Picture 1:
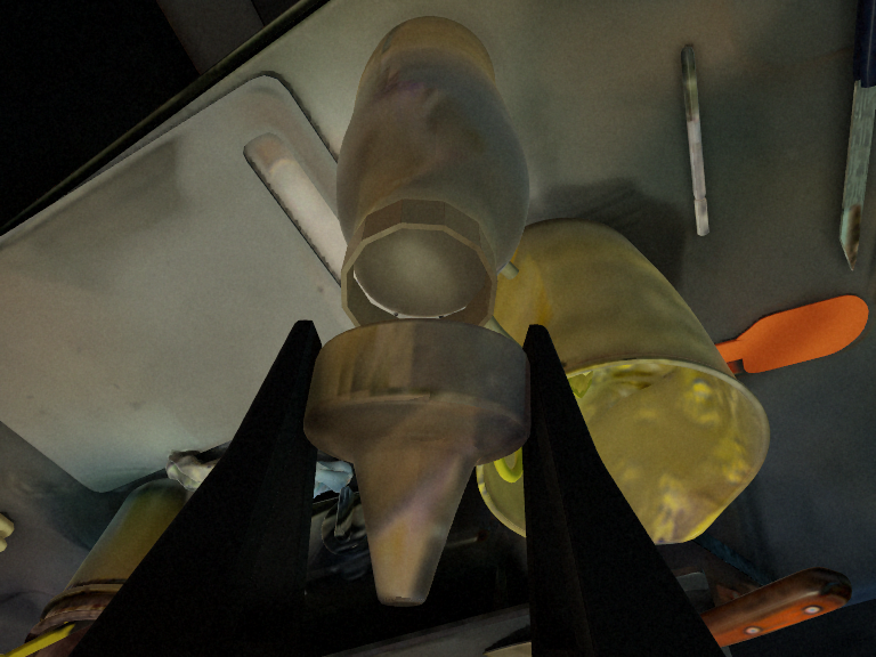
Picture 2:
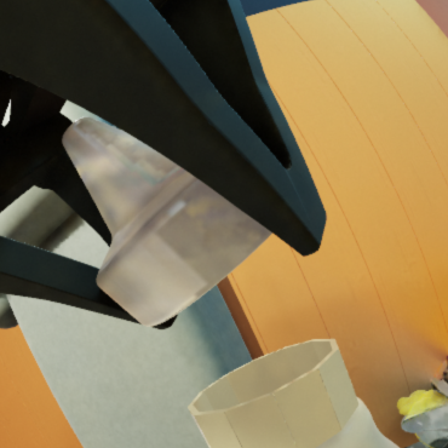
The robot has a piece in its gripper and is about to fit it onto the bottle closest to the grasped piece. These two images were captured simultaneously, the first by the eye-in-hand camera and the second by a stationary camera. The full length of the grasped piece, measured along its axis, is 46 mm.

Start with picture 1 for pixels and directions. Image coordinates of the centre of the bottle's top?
[418, 293]

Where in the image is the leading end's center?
[422, 365]

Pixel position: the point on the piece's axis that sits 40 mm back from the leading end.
[417, 567]

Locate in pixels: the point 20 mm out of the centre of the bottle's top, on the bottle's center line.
[416, 342]

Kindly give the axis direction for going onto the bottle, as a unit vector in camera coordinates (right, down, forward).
[0.00, -0.58, 0.81]

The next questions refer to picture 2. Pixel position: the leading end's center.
[215, 261]

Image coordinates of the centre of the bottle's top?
[261, 372]

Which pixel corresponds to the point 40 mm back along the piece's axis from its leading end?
[96, 135]

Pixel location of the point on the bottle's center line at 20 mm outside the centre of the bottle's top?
[225, 295]

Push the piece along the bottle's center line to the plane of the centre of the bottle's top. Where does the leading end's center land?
[266, 371]

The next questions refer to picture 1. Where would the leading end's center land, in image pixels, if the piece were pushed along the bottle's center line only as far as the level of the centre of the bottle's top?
[425, 293]

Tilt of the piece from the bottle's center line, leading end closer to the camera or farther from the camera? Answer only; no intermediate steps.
closer

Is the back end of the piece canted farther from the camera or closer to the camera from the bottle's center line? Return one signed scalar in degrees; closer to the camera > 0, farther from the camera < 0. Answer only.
-23.3

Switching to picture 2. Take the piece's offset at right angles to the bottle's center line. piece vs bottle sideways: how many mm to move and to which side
1.3 mm, left

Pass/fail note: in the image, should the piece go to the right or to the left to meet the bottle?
To the left
